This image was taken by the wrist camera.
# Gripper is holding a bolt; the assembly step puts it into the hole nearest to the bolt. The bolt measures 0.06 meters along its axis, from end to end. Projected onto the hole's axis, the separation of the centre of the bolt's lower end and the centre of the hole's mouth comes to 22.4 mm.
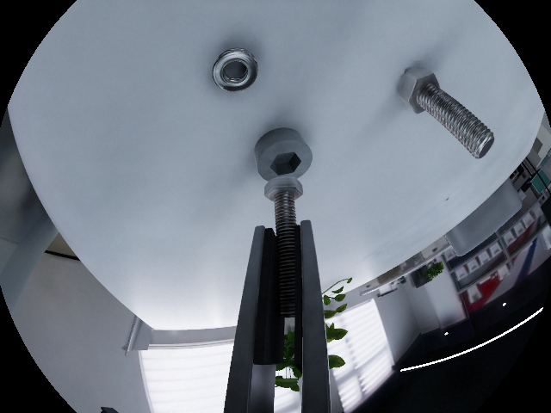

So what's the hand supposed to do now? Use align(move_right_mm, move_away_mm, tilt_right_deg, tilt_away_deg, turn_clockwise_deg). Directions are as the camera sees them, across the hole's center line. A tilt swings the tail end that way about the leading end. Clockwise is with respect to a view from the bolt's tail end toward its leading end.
align(5.3, 9.5, 13, -9, 0)
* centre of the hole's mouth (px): (285, 164)
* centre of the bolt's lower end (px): (283, 185)
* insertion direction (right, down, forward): [-0.23, -0.79, 0.56]
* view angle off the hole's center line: 45°
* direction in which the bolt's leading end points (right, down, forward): [-0.05, -0.92, 0.39]
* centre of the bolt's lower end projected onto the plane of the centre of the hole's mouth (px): (273, 156)
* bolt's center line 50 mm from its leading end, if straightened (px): (317, 286)
